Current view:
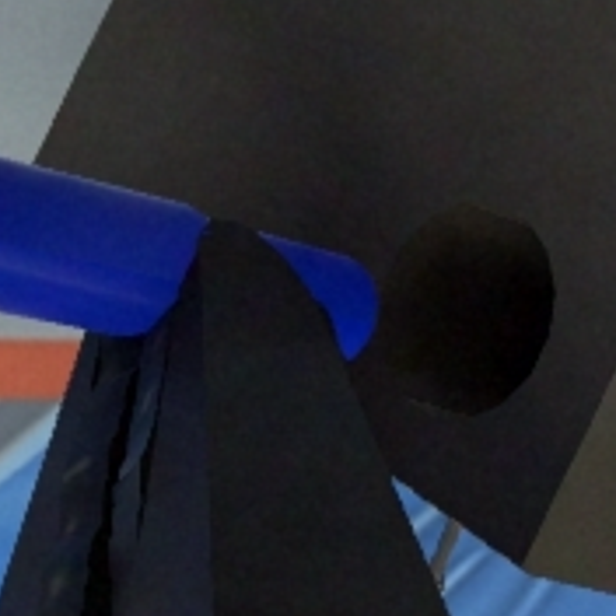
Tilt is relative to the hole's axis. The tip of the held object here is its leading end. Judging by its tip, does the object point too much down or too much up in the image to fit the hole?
up
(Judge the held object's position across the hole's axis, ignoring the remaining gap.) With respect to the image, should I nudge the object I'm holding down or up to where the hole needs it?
up
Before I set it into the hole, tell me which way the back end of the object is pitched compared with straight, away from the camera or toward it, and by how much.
Toward the camera by 3°
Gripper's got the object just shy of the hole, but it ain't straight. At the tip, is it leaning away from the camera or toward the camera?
Away
